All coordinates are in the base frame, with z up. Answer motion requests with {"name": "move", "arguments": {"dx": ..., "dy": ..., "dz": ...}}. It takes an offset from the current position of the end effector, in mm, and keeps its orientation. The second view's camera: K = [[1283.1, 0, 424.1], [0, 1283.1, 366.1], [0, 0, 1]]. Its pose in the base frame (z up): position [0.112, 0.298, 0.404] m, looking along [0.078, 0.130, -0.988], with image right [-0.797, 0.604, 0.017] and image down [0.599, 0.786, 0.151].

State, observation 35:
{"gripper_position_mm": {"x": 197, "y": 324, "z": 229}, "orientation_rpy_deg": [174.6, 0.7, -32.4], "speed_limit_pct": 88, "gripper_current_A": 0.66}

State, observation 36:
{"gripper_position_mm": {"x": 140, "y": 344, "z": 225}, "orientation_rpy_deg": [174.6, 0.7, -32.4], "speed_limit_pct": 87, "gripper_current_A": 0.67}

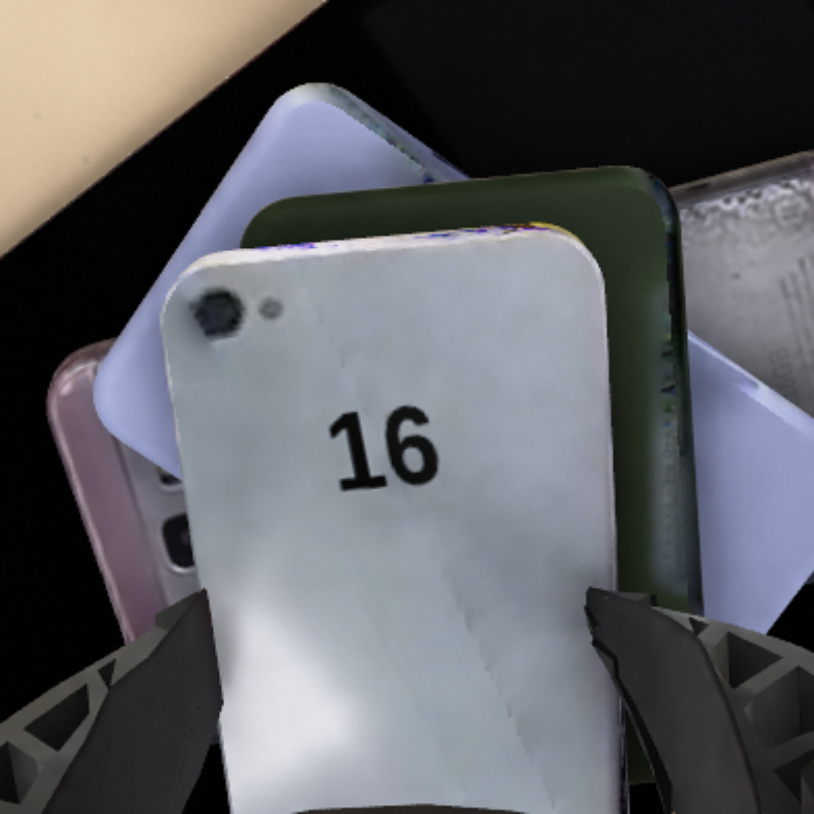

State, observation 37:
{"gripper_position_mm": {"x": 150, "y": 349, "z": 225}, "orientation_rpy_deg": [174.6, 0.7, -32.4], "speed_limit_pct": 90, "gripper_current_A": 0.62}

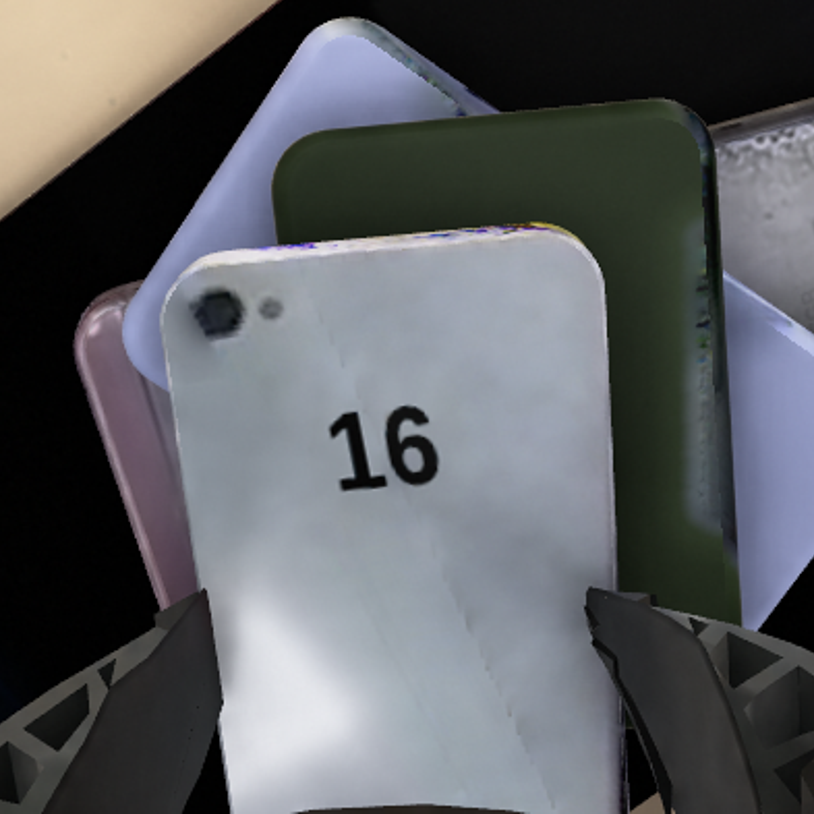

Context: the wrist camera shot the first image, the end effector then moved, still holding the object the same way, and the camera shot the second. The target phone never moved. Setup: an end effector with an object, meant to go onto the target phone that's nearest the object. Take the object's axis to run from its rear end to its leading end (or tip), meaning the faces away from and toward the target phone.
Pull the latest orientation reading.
[174.6, 0.7, -32.4]
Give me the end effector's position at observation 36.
{"x": 140, "y": 344, "z": 225}
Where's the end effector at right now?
{"x": 150, "y": 349, "z": 225}
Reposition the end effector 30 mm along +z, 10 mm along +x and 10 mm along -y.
{"name": "move", "arguments": {"dx": 10, "dy": -10, "dz": 30}}
